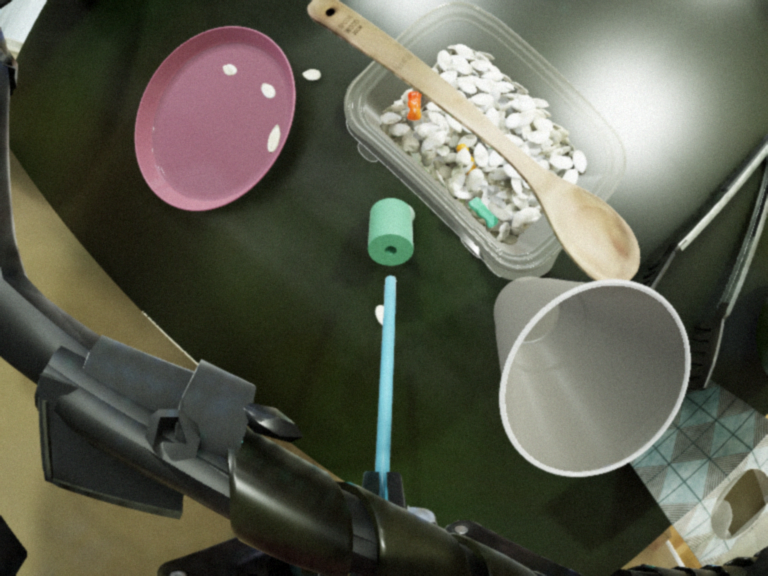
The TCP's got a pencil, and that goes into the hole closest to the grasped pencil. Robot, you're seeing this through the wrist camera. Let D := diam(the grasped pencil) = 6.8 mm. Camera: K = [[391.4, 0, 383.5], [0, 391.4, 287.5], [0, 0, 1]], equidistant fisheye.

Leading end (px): (390, 278)
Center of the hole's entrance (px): (390, 250)
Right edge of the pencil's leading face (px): (396, 278)
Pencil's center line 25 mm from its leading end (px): (389, 311)
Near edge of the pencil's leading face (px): (390, 274)
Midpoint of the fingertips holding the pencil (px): (381, 489)
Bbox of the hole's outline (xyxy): [384, 246, 396, 254]
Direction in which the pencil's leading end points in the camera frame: [0.04, -0.78, 0.62]
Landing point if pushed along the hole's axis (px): (391, 244)
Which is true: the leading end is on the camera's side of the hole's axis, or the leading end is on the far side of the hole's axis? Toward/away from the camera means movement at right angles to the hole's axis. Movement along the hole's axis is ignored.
Camera's side
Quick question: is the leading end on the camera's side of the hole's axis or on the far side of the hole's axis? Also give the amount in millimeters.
Camera's side, 6.1 mm
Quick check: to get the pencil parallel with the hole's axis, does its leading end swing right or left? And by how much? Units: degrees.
Left, 1 deg
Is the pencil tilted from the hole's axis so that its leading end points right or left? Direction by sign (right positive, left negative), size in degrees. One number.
1
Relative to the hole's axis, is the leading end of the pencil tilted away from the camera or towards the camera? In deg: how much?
Towards, 1 deg
